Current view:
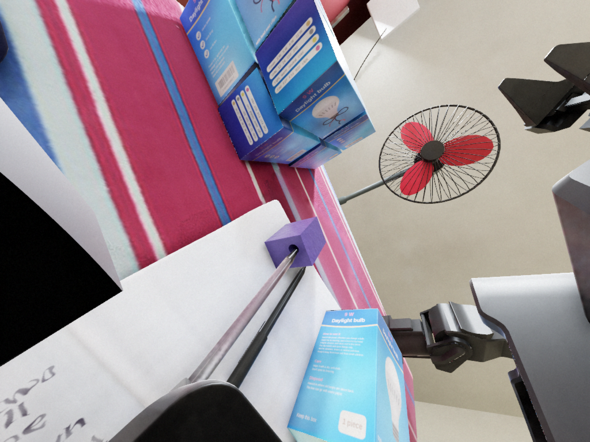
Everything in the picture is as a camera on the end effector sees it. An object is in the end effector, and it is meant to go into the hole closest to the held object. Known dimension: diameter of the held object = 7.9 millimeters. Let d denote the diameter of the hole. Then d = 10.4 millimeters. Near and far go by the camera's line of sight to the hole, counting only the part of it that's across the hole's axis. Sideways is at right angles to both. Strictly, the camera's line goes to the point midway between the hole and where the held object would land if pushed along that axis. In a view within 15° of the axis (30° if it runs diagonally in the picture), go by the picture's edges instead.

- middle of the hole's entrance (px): (293, 249)
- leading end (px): (296, 250)
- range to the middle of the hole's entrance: 17.2 cm
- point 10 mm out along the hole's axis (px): (289, 254)
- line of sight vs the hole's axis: 39 degrees
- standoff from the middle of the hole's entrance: 1 mm
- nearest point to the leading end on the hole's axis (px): (293, 249)
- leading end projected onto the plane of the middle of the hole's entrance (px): (296, 249)

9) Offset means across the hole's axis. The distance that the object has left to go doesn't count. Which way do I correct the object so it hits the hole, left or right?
left

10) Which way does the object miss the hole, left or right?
right

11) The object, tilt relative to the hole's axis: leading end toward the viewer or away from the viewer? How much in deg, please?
toward, 4 degrees
